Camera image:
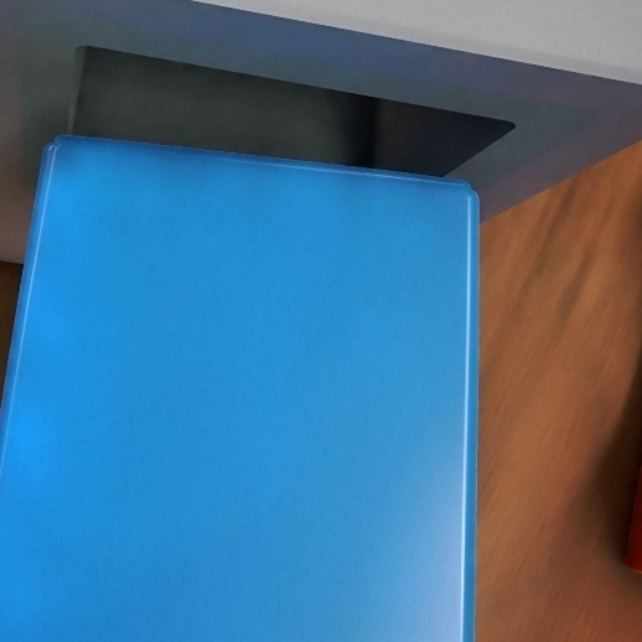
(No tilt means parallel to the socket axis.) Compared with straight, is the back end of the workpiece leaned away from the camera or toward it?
Away from the camera
